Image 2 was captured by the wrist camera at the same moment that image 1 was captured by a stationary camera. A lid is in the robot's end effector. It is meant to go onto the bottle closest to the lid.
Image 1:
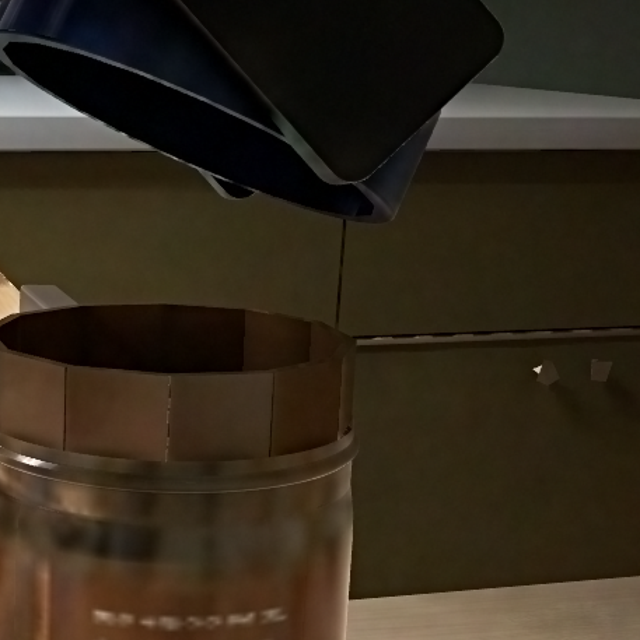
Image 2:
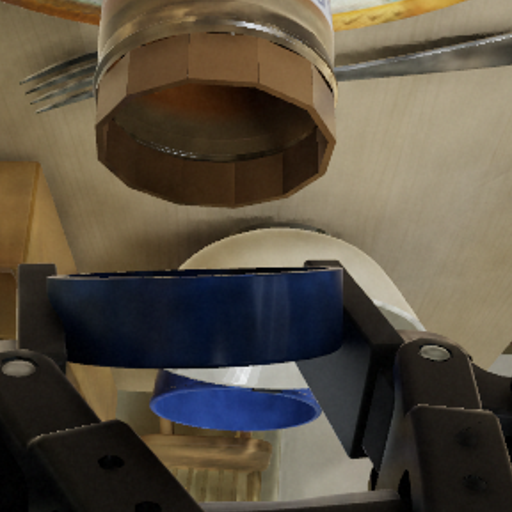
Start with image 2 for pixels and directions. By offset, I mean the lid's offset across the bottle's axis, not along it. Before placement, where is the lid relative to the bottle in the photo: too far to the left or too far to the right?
It's too far to the left.
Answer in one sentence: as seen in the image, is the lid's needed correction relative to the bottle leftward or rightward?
Its needed correction is rightward.
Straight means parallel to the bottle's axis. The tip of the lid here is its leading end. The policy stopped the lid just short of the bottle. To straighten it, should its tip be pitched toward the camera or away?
Its tip should be pitched away from the camera.
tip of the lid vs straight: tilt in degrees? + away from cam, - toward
-25°
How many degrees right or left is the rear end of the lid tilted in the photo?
5° right.
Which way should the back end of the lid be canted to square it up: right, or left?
It should be canted left.
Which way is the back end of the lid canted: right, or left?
It's canted right.
